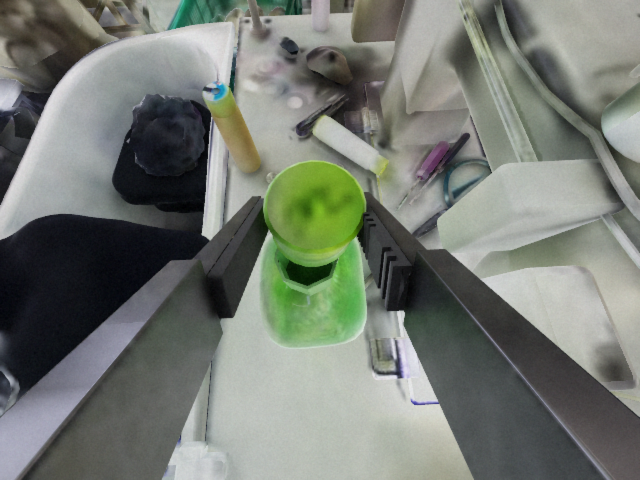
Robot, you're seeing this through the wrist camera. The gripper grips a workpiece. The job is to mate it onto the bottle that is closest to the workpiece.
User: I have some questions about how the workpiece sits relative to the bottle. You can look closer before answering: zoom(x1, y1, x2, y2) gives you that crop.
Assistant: zoom(240, 140, 410, 310)
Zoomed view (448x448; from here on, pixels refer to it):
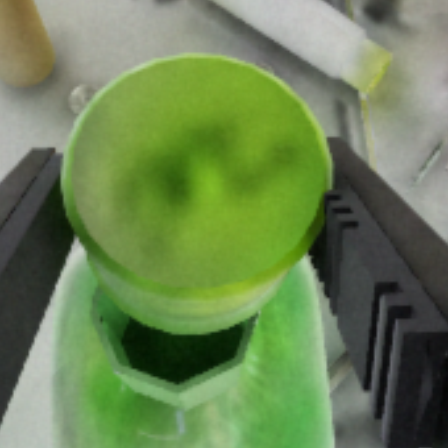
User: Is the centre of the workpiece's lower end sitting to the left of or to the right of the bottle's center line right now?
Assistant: Right
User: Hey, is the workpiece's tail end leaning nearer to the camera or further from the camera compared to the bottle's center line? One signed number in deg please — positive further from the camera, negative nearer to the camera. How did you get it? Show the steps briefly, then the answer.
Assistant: If it were straight, the workpiece would be seen about 22° from end-on
It's seen about 16° from end-on
Its tail end leans 22 - 16 = 6° nearer to the camera, so its lower end points further from the camera
Final answer: -6
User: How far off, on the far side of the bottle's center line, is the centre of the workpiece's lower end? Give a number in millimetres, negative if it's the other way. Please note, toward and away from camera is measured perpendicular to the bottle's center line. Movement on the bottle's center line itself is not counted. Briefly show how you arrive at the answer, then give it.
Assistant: Lower end at (190, 229), bottle at (175, 304)
Gap along the axis ≈ 4.6 mm
Pushed straight on, it lands at (191, 238)
Its miss has a component of 62.1 px further from the camera
Scale that way ≈ 5.31 px/mm
Offset = 62.1 / 5.31 = 11.7 mm
Final answer: 11.7
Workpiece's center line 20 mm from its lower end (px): (186, 190)
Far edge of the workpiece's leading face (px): (175, 132)
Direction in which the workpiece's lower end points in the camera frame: [0.00, 0.23, 0.97]
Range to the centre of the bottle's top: 10.8 cm
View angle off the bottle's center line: 15°
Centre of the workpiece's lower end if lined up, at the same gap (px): (173, 297)
